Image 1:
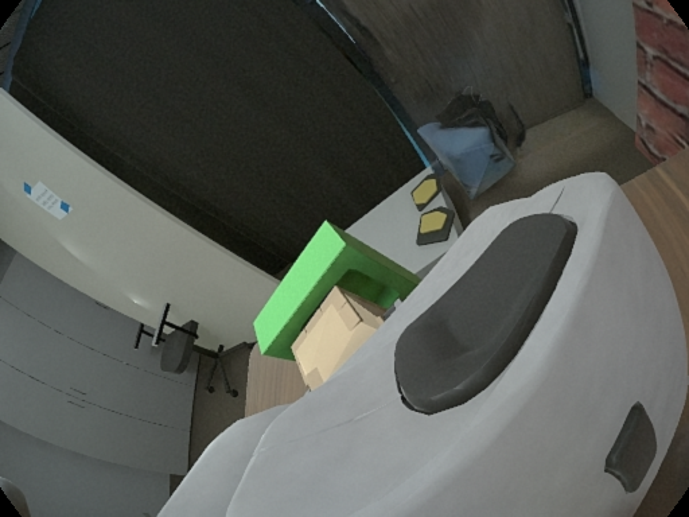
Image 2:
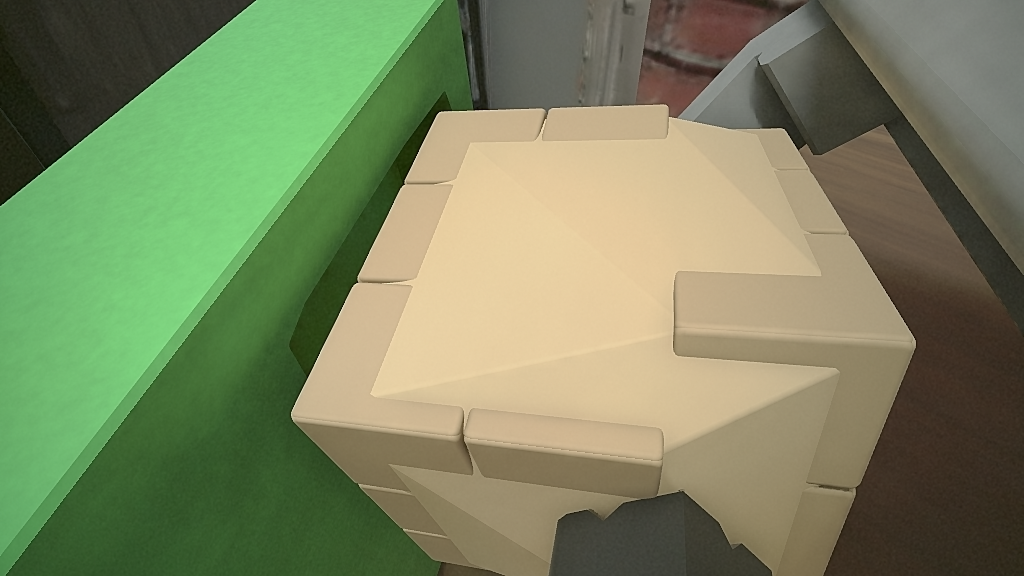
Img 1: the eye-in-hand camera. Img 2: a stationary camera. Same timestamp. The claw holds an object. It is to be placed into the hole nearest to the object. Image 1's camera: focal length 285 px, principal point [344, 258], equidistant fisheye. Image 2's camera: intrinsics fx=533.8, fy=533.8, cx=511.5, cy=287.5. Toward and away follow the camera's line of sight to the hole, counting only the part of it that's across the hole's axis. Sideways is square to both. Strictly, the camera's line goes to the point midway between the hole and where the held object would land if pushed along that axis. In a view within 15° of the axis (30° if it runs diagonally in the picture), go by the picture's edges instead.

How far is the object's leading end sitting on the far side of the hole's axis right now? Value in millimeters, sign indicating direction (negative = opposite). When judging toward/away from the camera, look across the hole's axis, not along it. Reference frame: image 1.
0.7
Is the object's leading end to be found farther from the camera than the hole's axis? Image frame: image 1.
yes
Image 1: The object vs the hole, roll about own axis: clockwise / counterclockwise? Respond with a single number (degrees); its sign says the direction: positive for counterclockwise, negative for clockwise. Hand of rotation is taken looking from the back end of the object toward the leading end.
-0.2
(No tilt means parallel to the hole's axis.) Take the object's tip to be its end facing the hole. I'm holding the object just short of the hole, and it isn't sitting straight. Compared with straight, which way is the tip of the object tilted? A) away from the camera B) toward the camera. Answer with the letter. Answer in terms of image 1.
A
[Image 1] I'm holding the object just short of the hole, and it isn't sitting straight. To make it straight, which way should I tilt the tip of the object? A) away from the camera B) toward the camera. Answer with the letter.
B
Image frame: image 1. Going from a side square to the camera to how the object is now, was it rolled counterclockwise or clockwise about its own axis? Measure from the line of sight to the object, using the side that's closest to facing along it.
counterclockwise
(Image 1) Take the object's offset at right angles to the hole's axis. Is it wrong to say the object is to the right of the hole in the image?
Yes
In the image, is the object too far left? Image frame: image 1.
Yes
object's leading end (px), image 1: [342, 328]
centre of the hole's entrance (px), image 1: [352, 311]
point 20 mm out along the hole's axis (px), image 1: [364, 330]
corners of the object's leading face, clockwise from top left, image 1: [335, 284], [390, 310], [347, 362], [290, 346]
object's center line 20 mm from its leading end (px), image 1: [353, 347]
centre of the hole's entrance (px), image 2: [421, 304]
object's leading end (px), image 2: [434, 344]
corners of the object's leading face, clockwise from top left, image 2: [437, 109], [495, 314], [431, 560], [284, 417]
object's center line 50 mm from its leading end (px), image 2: [752, 369]
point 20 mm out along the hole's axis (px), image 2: [522, 321]
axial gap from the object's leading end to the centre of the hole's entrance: 7.7 mm
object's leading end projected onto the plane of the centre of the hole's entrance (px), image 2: [392, 336]
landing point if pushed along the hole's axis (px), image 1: [338, 321]
